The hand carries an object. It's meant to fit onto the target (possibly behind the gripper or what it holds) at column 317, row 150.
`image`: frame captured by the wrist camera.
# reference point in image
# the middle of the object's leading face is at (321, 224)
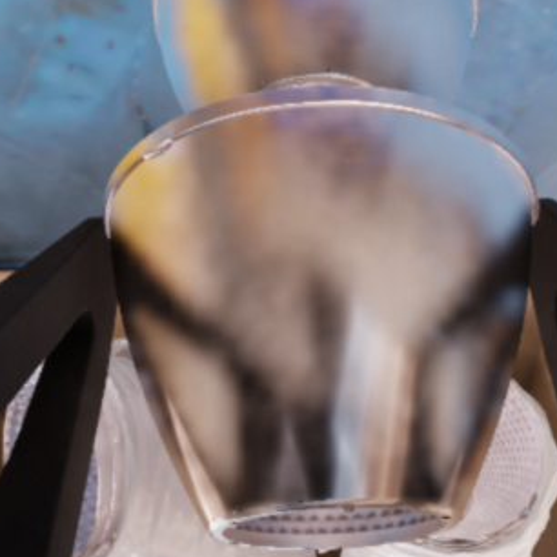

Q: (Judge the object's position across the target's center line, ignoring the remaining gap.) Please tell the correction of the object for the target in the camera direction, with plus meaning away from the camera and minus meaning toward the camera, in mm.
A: -9.8 mm

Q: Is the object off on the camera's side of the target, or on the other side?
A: the other side

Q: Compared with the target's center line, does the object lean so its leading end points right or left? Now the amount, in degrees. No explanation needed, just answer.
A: 1° left

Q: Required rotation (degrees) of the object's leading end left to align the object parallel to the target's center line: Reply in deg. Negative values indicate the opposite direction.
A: -1

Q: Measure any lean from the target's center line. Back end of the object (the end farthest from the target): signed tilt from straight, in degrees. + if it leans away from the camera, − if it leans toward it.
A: 12°

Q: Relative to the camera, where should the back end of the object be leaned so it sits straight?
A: Toward the camera

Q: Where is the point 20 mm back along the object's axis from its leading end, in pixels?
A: (326, 339)

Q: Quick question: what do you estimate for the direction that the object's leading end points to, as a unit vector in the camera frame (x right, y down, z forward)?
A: [-0.04, -0.76, 0.64]

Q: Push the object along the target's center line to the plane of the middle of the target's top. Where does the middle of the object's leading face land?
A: (320, 191)

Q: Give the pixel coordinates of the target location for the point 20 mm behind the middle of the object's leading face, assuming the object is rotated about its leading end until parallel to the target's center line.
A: (322, 325)

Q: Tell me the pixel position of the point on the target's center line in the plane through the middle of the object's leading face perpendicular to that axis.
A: (317, 182)
